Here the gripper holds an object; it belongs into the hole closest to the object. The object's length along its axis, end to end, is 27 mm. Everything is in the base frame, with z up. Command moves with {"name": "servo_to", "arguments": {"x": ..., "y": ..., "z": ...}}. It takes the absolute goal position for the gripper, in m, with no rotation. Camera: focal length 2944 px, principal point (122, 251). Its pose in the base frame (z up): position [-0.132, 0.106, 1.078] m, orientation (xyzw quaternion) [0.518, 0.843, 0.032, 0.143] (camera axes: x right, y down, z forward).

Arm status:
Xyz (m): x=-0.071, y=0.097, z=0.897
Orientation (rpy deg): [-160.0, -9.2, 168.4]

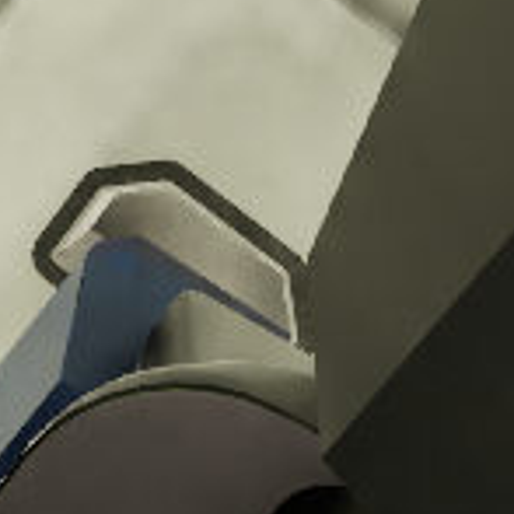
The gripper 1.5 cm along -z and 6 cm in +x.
{"name": "servo_to", "arguments": {"x": -0.011, "y": 0.097, "z": 0.882}}
